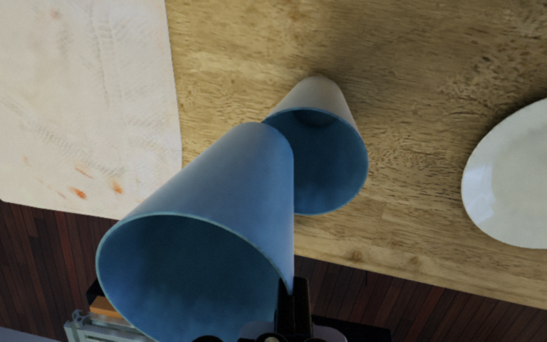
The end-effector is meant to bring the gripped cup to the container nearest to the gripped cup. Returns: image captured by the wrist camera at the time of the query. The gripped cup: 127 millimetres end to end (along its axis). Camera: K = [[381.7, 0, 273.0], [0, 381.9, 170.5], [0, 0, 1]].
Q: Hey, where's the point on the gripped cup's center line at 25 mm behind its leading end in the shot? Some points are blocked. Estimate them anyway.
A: (248, 173)

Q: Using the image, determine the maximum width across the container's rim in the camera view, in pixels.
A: 120

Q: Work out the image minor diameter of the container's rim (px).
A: 103

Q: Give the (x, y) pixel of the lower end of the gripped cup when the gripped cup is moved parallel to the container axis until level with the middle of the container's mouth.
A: (257, 154)

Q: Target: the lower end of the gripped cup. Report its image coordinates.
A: (256, 155)

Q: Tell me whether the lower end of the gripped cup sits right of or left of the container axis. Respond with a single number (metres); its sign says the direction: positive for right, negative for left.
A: -0.0346

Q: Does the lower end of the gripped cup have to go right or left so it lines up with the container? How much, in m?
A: 0.0346 m right

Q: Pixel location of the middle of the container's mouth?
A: (304, 166)

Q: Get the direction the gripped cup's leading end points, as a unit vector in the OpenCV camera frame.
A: [0.18, -0.50, 0.84]

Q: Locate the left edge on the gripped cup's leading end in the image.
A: (221, 144)

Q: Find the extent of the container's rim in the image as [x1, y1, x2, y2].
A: [246, 109, 366, 213]
